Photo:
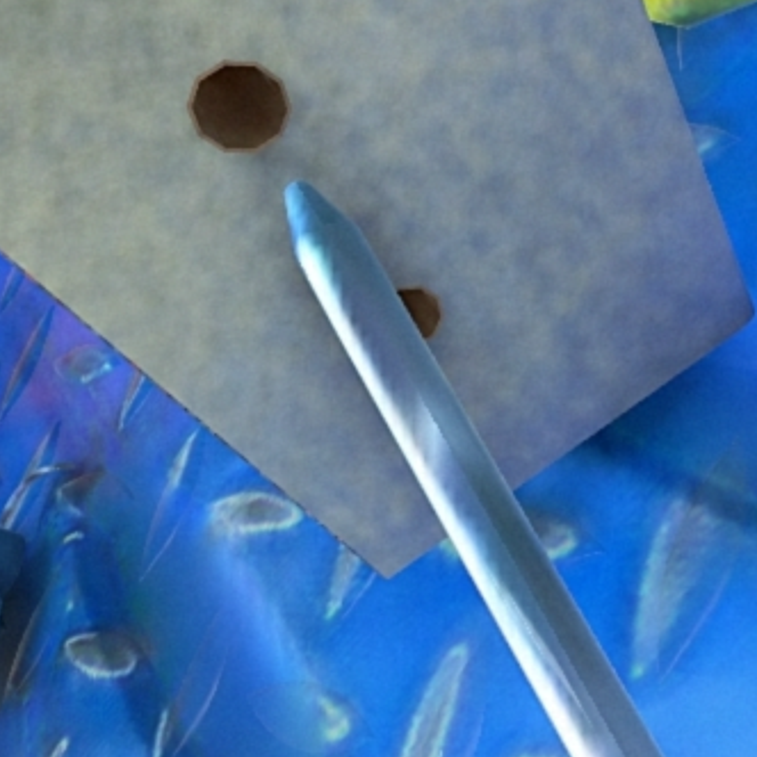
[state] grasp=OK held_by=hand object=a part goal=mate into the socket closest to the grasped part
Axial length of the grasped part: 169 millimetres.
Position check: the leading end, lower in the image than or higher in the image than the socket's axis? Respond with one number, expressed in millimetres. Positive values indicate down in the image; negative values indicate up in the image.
7

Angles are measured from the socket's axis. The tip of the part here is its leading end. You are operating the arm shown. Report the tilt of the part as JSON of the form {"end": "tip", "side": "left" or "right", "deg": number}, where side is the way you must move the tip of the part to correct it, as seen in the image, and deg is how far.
{"end": "tip", "side": "right", "deg": 2}

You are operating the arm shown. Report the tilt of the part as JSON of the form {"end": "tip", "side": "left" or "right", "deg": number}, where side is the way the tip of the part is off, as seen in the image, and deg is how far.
{"end": "tip", "side": "left", "deg": 2}

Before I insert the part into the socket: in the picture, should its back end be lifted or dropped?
Lifted

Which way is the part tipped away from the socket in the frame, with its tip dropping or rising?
rising

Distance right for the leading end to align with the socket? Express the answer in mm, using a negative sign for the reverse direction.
-2

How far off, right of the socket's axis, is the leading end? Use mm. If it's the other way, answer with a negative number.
2

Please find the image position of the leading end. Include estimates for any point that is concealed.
(297, 189)

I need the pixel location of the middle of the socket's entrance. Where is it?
(240, 108)

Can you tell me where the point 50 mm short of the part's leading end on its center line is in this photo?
(575, 675)

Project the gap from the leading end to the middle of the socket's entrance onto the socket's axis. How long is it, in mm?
1 mm

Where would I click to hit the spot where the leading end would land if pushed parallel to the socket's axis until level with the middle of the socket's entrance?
(293, 184)

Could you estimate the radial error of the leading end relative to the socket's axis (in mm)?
7 mm
